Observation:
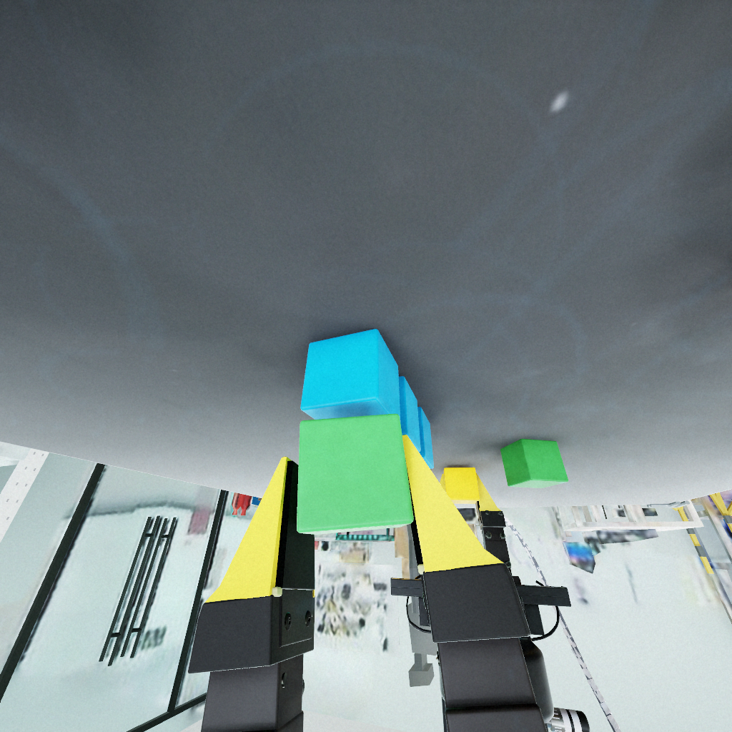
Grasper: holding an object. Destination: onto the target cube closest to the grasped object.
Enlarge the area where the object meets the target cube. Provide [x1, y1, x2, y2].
[210, 330, 460, 580]
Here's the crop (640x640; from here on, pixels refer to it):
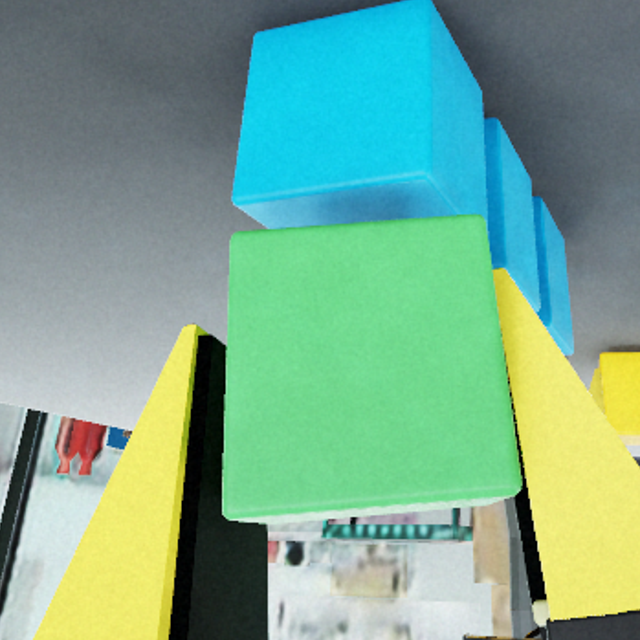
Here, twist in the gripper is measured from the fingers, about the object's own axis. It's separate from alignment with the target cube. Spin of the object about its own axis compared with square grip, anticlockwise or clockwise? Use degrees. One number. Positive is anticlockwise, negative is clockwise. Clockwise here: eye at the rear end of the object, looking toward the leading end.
-12
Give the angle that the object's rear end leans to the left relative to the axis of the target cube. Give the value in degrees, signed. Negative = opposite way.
-5
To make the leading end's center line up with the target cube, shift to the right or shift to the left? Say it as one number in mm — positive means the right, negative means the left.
0.4
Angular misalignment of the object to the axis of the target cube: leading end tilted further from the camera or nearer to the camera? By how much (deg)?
Nearer, 1°
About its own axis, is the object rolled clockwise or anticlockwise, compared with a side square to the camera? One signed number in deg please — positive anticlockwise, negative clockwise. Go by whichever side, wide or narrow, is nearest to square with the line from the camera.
1
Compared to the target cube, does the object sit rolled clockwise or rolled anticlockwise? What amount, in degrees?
Clockwise, 20°
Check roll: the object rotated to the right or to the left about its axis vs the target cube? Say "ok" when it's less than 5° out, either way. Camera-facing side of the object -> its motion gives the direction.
Right
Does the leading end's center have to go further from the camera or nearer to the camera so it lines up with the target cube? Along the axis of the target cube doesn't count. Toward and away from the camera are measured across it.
Further
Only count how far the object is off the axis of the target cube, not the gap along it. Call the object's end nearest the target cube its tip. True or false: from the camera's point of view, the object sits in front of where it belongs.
True
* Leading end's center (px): (363, 258)
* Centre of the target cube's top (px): (367, 228)
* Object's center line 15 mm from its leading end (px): (370, 376)
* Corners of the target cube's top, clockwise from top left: (226, 204), (430, 175), (491, 250), (319, 268)
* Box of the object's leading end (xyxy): [228, 209, 485, 297]
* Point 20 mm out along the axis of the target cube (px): (361, 367)
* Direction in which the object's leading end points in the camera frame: [-0.08, -0.87, 0.49]
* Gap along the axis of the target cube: 8.1 mm
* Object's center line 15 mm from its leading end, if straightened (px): (358, 376)
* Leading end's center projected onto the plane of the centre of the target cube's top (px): (365, 202)
